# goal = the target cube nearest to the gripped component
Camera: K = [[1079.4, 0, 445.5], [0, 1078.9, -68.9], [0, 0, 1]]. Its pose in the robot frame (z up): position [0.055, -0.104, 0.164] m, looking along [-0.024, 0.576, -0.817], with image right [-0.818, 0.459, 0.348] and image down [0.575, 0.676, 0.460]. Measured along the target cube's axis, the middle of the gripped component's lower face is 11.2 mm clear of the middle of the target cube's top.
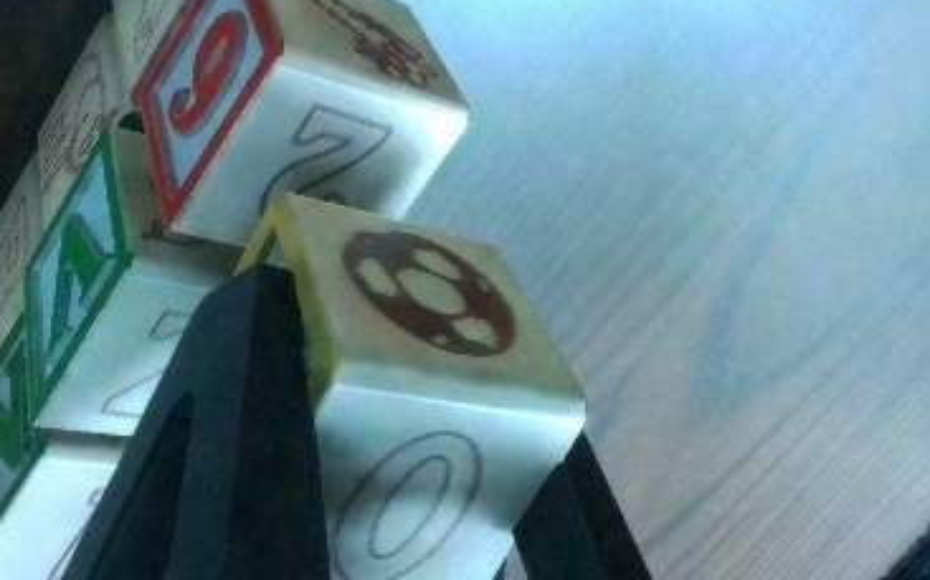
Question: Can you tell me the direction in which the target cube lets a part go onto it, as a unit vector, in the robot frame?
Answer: [0.00, 0.00, -1.00]

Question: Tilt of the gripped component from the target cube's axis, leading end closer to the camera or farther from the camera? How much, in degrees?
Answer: 7° farther

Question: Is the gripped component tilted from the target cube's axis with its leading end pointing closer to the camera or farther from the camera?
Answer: farther

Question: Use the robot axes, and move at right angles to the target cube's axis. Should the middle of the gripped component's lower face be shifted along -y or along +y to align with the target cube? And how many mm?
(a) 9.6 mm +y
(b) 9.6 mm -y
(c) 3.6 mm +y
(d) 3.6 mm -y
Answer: b

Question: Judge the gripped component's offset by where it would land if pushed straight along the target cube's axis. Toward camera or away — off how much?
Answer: 11.6 mm away from the camera.

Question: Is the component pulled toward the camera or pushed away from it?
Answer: pushed

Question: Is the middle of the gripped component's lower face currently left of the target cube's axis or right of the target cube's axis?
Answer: left

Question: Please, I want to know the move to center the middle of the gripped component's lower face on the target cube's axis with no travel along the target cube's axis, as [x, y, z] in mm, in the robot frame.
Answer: [-7.9, -9.6, 0.0]

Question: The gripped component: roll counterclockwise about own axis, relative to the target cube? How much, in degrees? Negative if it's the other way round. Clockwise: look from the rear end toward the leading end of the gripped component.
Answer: 4

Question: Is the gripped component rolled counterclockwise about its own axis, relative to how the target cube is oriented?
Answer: yes

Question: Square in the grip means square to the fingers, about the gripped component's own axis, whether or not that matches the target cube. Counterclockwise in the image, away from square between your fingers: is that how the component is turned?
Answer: Yes
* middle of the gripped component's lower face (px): (336, 311)
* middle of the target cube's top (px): (325, 174)
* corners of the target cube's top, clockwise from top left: (281, 50), (475, 117), (363, 280), (164, 235)
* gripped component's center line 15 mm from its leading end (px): (368, 399)
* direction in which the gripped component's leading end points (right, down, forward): [-0.33, -0.35, 0.88]
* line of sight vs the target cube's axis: 43°
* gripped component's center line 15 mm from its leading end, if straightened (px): (372, 410)
